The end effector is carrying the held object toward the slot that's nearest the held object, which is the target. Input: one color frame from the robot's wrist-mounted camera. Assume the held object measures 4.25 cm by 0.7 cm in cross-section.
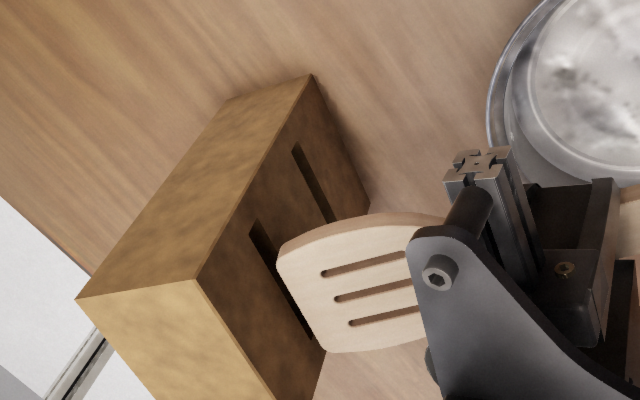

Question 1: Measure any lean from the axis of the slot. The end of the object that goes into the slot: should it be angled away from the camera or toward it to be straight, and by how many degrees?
Away from the camera, 6°

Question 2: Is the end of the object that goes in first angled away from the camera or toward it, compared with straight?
toward

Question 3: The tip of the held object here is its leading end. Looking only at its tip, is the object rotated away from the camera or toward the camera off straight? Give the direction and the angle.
Toward the camera, 6°

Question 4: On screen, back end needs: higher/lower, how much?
Lower, 5°

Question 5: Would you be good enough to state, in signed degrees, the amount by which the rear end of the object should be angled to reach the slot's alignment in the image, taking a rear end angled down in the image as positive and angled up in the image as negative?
+5°

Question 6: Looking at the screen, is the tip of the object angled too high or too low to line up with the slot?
Too low

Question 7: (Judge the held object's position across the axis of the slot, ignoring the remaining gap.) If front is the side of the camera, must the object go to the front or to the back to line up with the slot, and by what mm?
To the back, 1.9 mm.

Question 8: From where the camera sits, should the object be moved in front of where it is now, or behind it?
behind

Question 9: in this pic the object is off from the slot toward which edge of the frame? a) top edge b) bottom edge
b
